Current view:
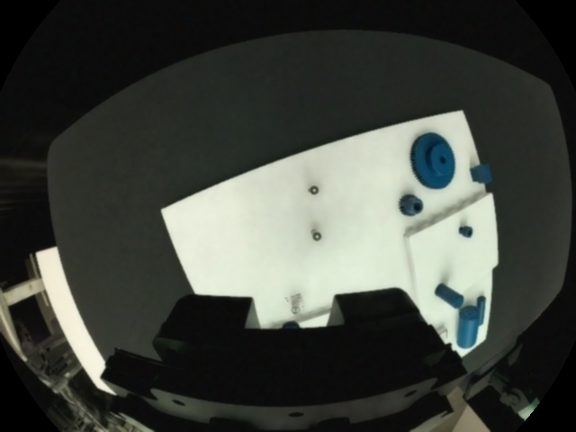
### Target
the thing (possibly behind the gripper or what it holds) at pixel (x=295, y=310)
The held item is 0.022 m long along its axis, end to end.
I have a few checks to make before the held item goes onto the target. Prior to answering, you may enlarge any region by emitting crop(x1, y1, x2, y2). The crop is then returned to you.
crop(250, 260, 350, 360)
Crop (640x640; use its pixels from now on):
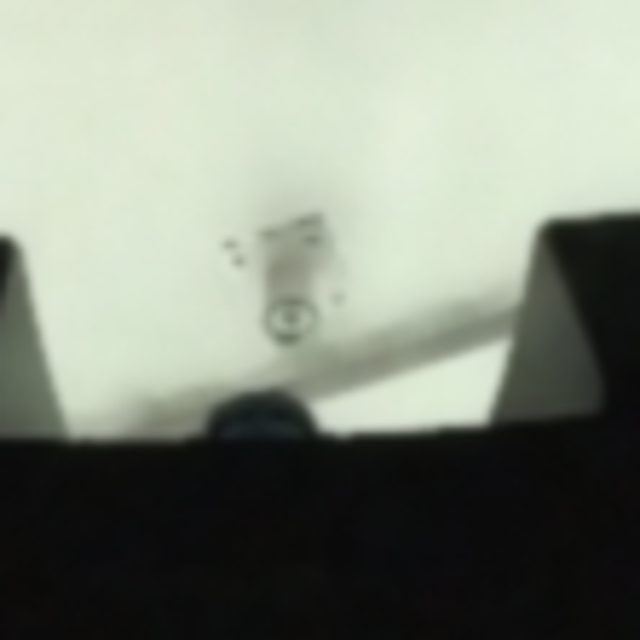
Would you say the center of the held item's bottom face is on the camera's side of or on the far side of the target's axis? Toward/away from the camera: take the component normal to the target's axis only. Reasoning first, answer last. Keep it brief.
Leading end at [260, 435], target at [292, 324]
Gap along the axis ≈ 45.6 mm
Pushed straight on, it lands at [254, 262]
Its miss has a component of 64.1 px towards the camera
Scale that way ≈ 5.66 px/mm
Offset = 64.1 / 5.66 = 11.3 mm
=> camera's side
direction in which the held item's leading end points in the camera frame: [-0.01, -0.14, 0.99]
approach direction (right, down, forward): [-0.01, -0.09, 1.00]
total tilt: 3°
